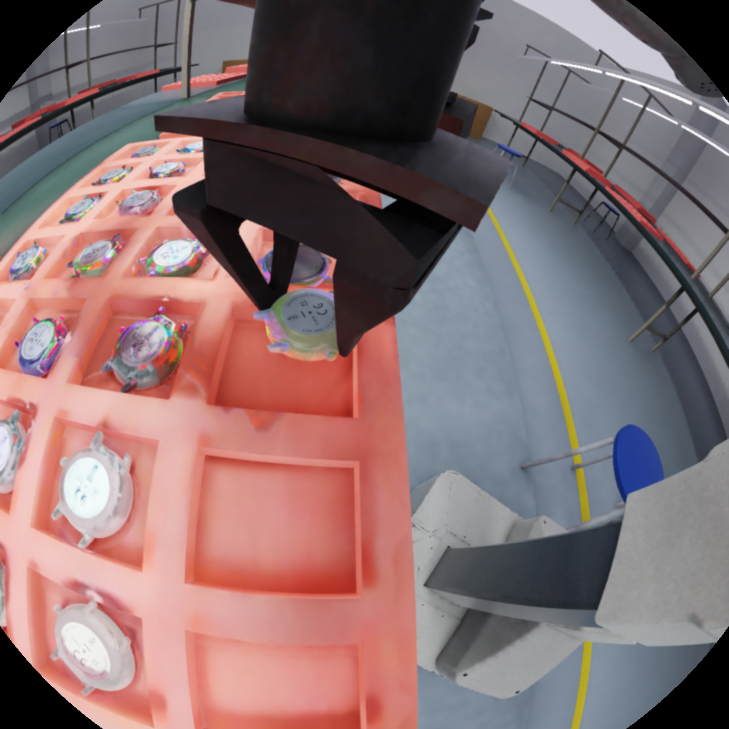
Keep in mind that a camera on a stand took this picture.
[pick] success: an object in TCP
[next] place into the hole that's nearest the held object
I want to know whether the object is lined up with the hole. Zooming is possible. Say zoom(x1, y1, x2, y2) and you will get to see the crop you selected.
zoom(160, 200, 480, 520)
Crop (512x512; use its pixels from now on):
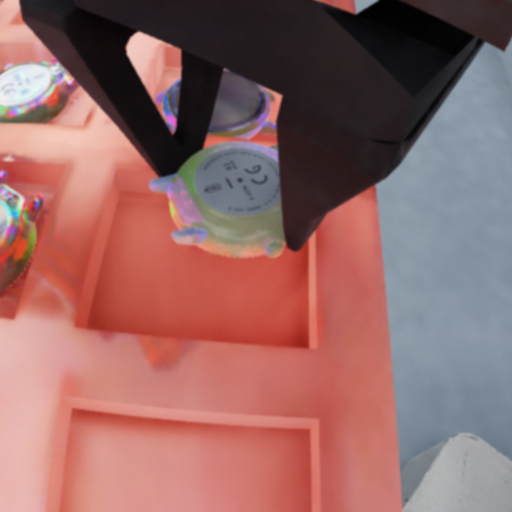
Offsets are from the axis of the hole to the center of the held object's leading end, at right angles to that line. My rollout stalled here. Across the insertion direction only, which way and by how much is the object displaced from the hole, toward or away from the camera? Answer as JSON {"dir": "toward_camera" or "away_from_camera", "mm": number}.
{"dir": "away_from_camera", "mm": 15.8}
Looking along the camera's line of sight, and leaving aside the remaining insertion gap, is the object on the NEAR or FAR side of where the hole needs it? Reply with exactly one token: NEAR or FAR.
FAR
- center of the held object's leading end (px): [238, 203]
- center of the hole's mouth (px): [204, 249]
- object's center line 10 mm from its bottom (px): [240, 182]
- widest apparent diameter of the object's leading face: 136 px
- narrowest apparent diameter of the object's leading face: 105 px
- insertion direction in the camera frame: [-0.21, 0.54, 0.82]
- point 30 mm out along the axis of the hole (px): [205, 181]
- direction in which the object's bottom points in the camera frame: [-0.19, 0.55, 0.81]
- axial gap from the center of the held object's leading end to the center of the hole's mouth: 3.0 mm
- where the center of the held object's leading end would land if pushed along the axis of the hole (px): [238, 209]
